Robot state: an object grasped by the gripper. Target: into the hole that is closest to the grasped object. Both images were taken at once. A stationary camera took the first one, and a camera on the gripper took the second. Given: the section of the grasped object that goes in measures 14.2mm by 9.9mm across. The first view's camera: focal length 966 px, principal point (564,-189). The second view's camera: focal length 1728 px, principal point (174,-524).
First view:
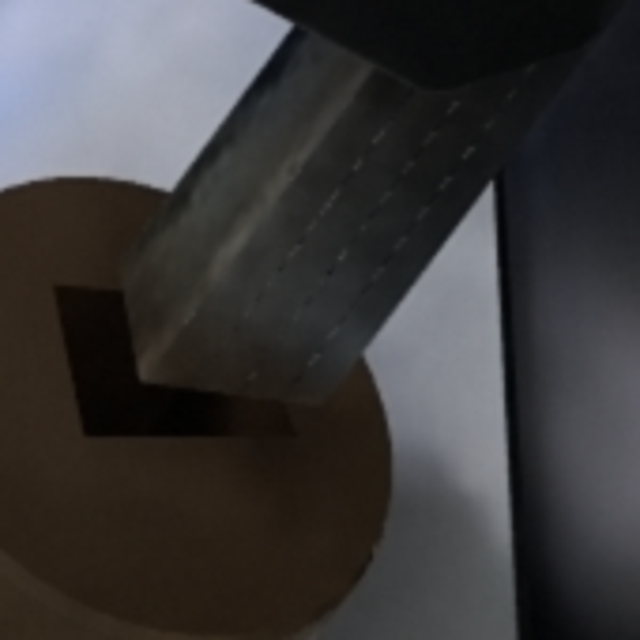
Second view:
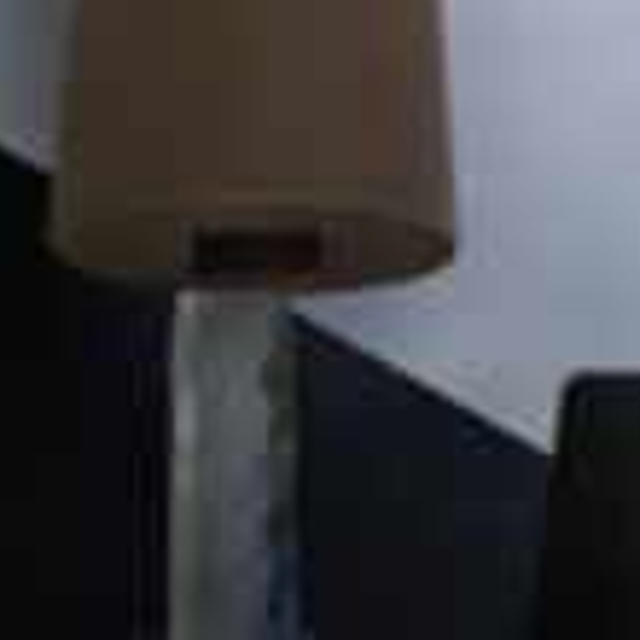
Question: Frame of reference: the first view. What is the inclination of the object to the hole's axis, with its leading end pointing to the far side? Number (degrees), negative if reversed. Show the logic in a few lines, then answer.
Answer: Leading end at (218,338)
20 mm back along its center line: (391,105)
If it were straight, that would be at (389,105)
The difference has a component of 1.1 px to the far side
At about 5.57 px/mm, that's 1.1 / 5.57 = 0.2 mm
Its back end leans asin(0.2 / 20) = 1° that way, so its leading end points to the near side
So: -1
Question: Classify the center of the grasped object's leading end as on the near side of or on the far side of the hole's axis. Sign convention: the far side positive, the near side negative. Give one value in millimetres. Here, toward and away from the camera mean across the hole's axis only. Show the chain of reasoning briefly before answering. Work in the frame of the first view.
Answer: The first view: leading end at (218,338), hole at (176,361)
The second view: leading end at (229,303), hole at (253,253)
Let g be the gap along the axis, d the offset away from the first view's camera, and s the offset to the right in the first view
s ≈ 1.4 mm
In the first view it looks 2.4 mm out along the axis: 0.8 g + 0.59 d - 0.01 s = 2.4
In the second view it looks -2.2 mm across the axis (right is positive): 0.74 d - 0.67 s = -2.2
Solving: g = 4.3 mm, d = -1.7 mm
So: -1.7
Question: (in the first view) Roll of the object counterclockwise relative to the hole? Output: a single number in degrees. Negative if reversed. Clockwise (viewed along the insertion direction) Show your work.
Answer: Across its leading end, its midline runs from (124,324) to (301,351)
Matched to the hole, that would run from (125,331) to (299,345)
So it's rolled about 4° clockwise
So: -4
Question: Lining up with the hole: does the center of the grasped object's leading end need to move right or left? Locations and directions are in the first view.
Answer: left
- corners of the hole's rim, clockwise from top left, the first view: (52,284), (248,303), (297,436), (80,439)
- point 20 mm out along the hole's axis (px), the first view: (342,134)
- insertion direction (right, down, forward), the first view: [-0.59, 0.81, 0.03]
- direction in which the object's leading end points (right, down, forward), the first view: [-0.60, 0.80, 0.02]
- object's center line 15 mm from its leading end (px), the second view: (229,497)
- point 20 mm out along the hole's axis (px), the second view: (256,507)
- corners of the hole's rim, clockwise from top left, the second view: (183,230), (321,231), (319,273), (192,272)
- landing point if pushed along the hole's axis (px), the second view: (229,252)
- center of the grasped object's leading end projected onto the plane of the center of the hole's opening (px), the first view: (182,388)
